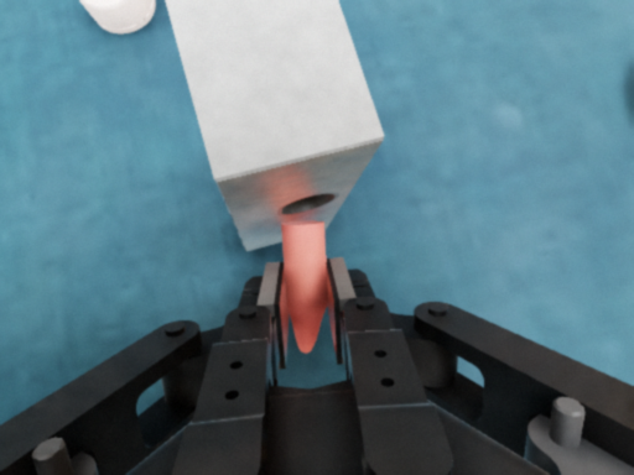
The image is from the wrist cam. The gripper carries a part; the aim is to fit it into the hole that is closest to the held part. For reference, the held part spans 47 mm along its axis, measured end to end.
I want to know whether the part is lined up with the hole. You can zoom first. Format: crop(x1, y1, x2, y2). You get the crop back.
crop(220, 160, 460, 400)
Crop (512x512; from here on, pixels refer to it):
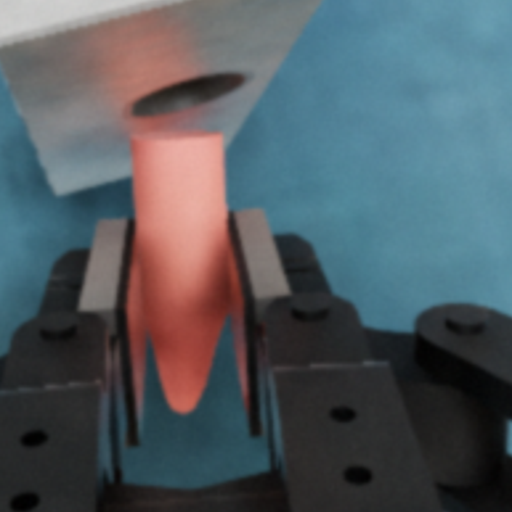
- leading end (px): (175, 134)
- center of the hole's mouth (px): (187, 95)
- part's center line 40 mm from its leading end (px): (187, 366)
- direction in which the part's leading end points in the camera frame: [-0.05, -0.99, -0.12]
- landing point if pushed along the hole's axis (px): (170, 117)
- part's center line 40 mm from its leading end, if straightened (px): (246, 369)

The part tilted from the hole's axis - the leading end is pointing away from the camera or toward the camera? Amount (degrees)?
toward, 15.4°

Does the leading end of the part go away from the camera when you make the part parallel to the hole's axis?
yes

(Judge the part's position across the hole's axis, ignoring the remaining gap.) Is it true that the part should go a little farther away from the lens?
No
